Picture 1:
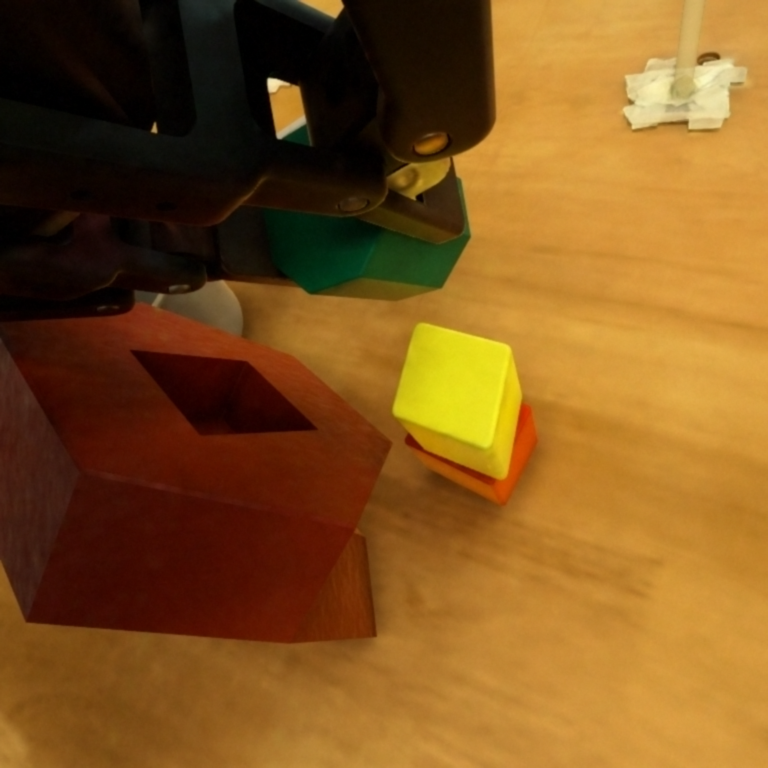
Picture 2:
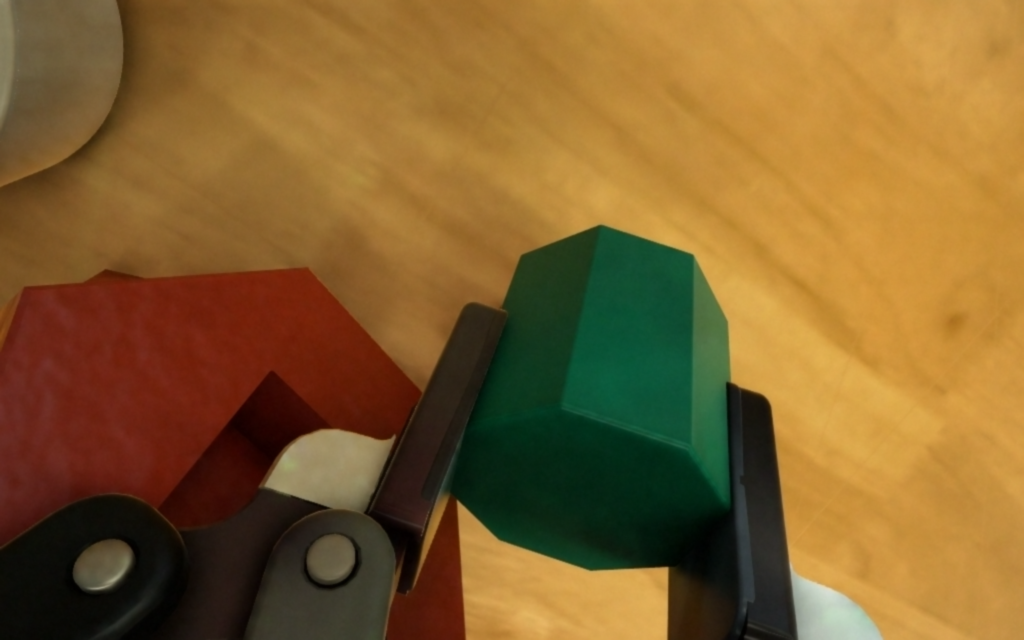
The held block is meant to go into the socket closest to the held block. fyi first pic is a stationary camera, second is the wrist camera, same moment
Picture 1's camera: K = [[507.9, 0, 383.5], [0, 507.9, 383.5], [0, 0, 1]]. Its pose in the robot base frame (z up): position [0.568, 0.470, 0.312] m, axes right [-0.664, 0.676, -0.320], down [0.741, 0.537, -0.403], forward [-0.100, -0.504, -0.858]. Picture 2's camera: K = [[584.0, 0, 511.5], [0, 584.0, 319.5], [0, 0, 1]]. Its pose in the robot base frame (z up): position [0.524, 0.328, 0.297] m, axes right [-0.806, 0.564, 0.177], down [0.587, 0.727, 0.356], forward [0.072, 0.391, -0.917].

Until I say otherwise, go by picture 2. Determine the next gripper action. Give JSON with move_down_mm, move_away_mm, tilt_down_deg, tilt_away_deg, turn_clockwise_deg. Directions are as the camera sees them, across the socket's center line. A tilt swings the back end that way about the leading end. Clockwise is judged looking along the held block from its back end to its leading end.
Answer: {"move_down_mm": 3.1, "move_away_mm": -15.2, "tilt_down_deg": -7, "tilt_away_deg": 2, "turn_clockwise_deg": 5}
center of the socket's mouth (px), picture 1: [228, 391]
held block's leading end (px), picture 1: [338, 283]
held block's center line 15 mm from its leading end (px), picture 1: [362, 232]
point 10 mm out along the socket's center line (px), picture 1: [241, 360]
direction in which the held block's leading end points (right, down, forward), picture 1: [-0.45, 0.80, 0.40]
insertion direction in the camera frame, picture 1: [-0.46, 0.84, 0.29]
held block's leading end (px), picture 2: [500, 417]
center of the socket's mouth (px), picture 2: [292, 511]
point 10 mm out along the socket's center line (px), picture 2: [328, 498]
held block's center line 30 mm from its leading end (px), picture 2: [664, 382]
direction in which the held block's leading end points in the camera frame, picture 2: [-0.82, 0.26, 0.51]
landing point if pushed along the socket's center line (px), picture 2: [348, 473]
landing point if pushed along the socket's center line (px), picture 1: [279, 405]
